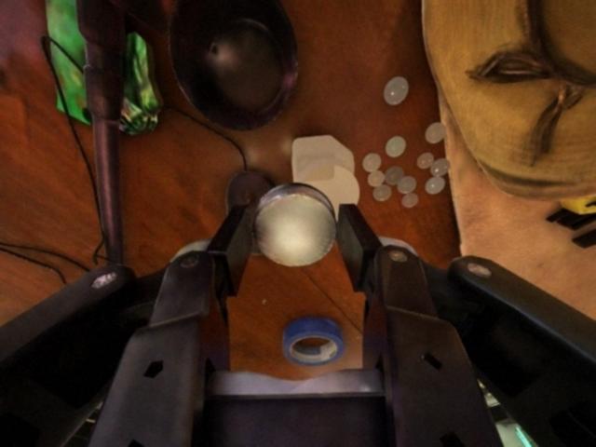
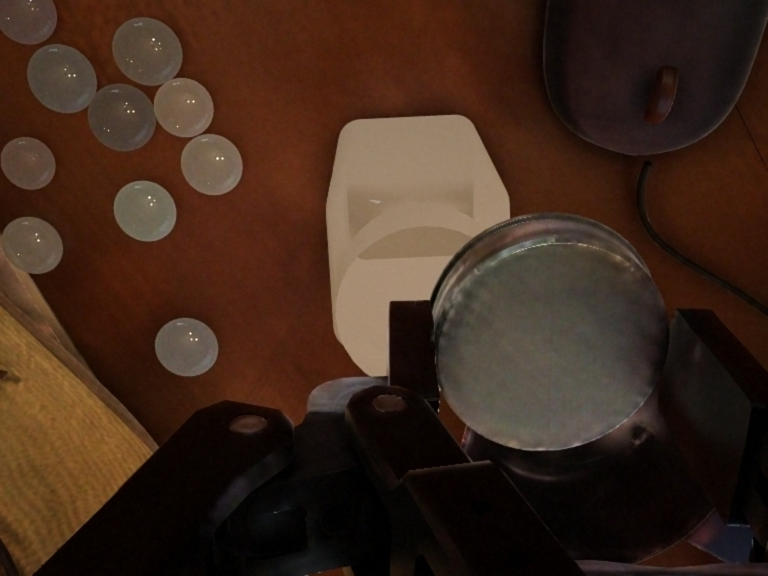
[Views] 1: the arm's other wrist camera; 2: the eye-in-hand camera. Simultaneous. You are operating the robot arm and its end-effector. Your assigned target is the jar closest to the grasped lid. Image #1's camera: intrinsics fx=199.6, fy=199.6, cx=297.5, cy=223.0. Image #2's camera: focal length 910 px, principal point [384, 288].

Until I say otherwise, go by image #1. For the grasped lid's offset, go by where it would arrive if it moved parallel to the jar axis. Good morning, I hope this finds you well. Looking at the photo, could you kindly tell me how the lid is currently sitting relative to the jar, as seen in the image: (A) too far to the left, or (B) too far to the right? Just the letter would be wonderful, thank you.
A

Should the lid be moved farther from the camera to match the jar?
No

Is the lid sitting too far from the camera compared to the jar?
Yes

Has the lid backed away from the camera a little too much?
Yes
